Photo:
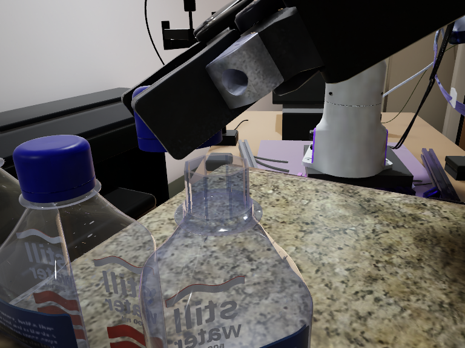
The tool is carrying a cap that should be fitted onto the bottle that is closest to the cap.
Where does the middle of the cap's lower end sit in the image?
(181,143)
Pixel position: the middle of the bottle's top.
(216,164)
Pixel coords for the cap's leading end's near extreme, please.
(179,151)
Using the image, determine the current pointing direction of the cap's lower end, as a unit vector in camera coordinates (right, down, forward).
[0.08, 0.96, 0.26]
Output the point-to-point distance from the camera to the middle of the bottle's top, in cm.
13.3 cm
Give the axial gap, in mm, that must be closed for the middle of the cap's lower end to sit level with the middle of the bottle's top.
7.1 mm
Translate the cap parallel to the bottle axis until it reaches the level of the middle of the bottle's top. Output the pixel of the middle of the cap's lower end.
(182,162)
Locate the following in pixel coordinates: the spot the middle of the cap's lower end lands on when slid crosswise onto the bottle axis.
(215,145)
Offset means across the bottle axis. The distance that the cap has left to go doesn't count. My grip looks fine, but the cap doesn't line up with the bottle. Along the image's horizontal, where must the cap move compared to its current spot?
To the right of it.
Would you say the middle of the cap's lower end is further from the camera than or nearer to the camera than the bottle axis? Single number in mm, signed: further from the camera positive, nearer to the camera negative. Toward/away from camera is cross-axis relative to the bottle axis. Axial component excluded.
4.1
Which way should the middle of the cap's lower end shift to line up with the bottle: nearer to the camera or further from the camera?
Nearer
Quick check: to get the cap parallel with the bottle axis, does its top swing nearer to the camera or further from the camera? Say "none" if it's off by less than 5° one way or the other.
Nearer
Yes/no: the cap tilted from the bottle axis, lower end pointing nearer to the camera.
Yes
